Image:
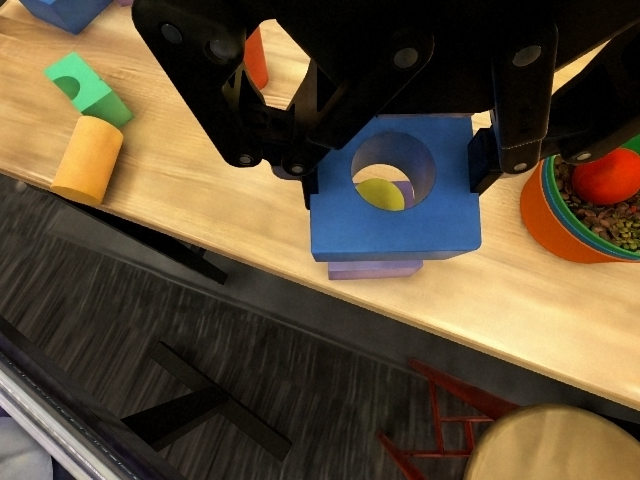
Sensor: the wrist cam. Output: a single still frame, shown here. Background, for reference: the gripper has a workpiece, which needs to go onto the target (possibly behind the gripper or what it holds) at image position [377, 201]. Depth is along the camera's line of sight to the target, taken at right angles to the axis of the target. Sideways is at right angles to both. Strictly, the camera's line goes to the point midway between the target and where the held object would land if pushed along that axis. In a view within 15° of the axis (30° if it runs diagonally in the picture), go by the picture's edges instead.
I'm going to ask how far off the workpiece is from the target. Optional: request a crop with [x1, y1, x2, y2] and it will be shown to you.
[300, 90, 500, 290]
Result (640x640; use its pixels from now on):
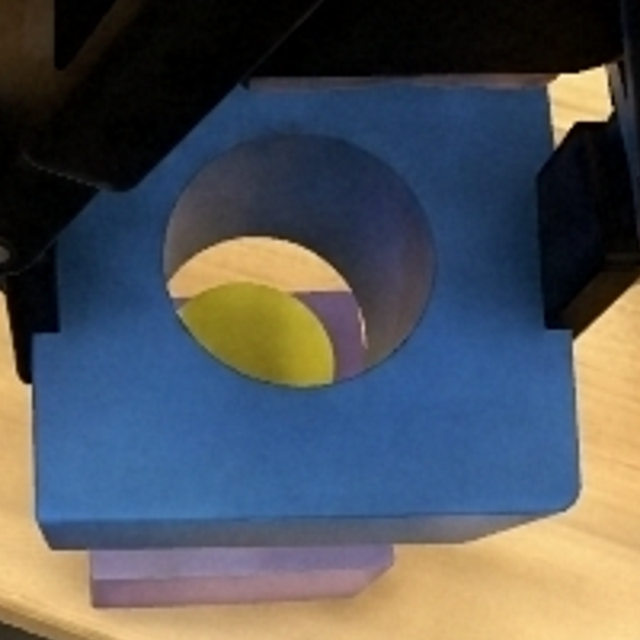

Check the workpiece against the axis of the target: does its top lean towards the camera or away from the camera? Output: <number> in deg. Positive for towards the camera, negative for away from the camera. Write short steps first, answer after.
If it were straight, the workpiece would be seen about 28° from end-on
It's seen about 20° from end-on
Its top leans 28 - 20 = 8° towards the camera, so its lower end points away from the camera
Answer: 8

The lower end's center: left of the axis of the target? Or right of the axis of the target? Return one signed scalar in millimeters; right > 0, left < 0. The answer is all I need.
-0.2

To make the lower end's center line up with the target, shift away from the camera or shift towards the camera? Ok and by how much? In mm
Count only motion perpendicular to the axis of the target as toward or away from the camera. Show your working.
Lower end at [255, 337], target at [249, 357]
Gap along the axis ≈ 39.1 mm
Pushed straight on, it lands at [227, 418]
Its miss has a component of 64.7 px towards the camera
Scale that way ≈ 4.17 px/mm
Offset = 64.7 / 4.17 = 15.5 mm
Answer: Away, 15.5 mm

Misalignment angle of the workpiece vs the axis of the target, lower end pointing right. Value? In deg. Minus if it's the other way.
-3
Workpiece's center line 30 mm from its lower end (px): [286, 276]
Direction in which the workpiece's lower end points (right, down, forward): [0.03, 0.16, 0.99]
